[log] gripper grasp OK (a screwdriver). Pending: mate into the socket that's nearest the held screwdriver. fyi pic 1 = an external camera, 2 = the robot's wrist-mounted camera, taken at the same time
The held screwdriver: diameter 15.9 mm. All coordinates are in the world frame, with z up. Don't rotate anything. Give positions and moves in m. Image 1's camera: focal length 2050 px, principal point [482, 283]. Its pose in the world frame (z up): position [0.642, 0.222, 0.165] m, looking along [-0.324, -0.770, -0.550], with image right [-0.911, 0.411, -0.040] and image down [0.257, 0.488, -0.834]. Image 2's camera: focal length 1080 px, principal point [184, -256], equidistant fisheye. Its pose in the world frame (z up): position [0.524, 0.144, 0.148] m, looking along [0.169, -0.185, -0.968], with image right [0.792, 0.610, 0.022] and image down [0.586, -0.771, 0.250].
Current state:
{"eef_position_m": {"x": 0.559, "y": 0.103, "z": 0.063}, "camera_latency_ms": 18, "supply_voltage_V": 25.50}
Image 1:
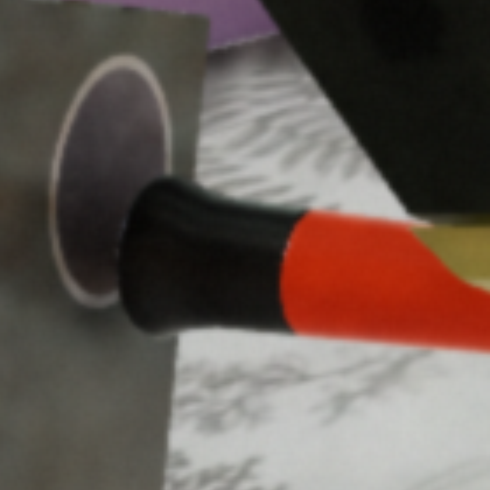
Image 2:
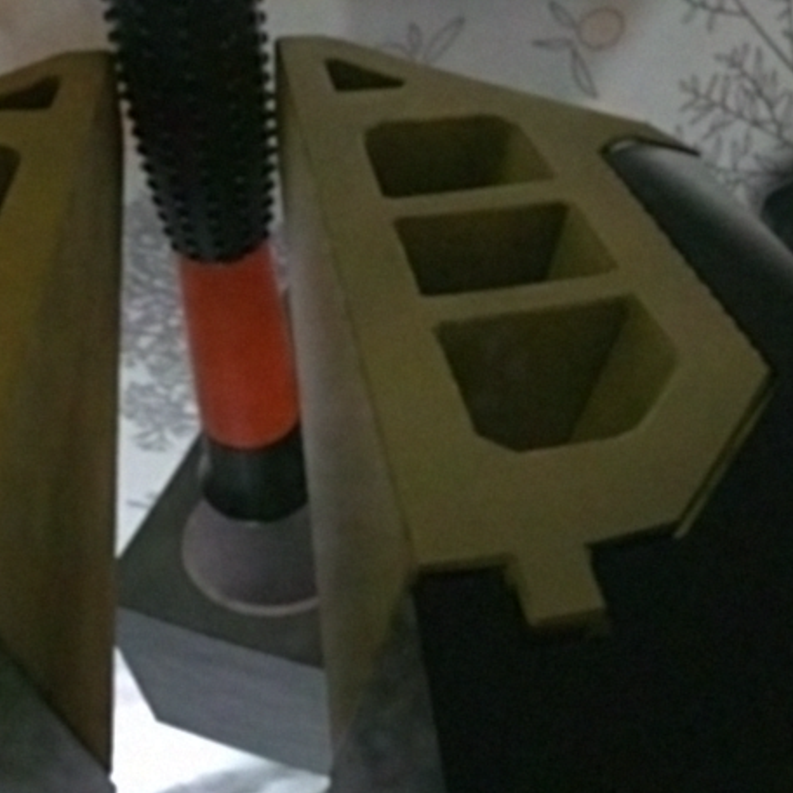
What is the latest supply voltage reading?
25.50 V
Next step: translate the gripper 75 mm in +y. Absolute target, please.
{"x": 0.559, "y": 0.178, "z": 0.063}
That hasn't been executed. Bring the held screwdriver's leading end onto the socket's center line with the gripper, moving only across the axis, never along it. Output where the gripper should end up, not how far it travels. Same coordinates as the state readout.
{"x": 0.560, "y": 0.104, "z": 0.071}
